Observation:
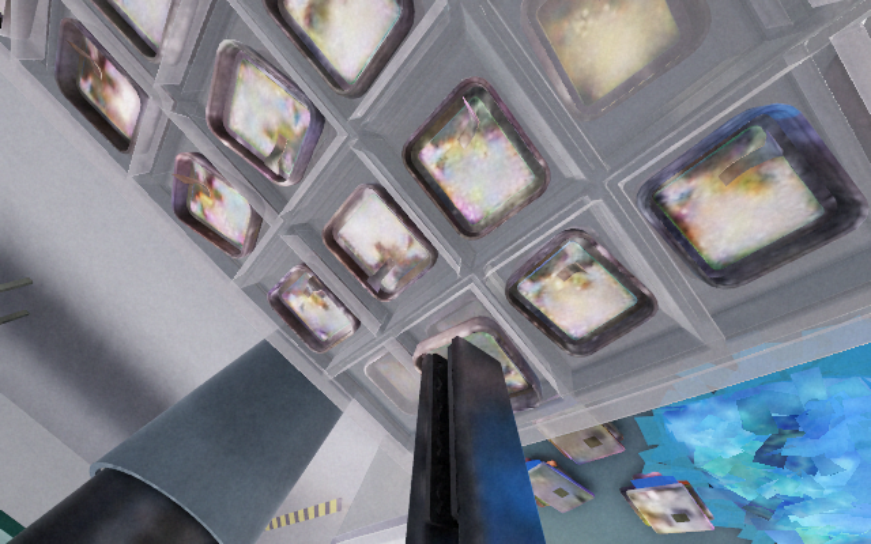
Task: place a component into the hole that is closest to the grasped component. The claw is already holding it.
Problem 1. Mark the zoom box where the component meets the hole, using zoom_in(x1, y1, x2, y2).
zoom_in(350, 180, 690, 520)
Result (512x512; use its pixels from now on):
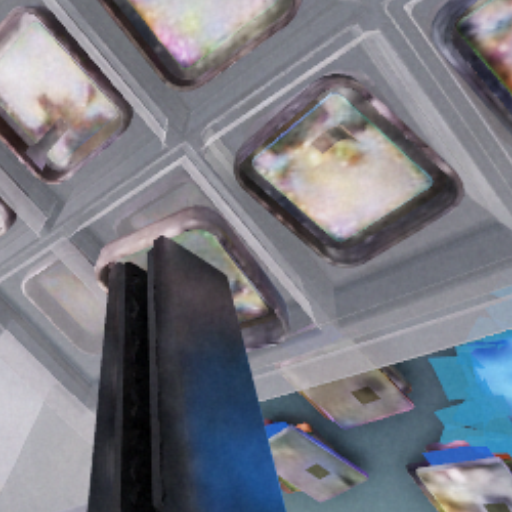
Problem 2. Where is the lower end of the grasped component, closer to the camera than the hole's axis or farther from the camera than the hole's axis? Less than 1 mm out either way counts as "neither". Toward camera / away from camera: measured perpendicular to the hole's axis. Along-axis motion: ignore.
Closer
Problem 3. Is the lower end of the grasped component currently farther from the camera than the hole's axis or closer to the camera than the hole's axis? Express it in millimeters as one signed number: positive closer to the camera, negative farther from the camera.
8
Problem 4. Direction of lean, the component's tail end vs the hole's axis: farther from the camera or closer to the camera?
Farther
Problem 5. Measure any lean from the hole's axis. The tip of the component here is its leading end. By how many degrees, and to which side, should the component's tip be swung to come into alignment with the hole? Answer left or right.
5 degrees, right
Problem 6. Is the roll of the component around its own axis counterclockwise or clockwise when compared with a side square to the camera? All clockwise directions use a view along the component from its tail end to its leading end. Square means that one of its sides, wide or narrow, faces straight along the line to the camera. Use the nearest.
Counterclockwise
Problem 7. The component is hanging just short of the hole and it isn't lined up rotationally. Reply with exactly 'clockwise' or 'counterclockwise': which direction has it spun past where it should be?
clockwise
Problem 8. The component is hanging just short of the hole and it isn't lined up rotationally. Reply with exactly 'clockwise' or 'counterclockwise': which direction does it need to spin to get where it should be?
counterclockwise
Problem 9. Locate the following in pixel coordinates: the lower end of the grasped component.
(192, 278)
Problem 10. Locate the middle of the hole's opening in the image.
(184, 284)
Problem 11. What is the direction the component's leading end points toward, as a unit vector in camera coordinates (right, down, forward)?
[0.19, -0.48, 0.86]
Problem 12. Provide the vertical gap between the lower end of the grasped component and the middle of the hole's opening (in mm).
5 mm
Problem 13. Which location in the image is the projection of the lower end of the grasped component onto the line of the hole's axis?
(181, 296)
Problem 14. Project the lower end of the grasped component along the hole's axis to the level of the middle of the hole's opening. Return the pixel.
(194, 265)
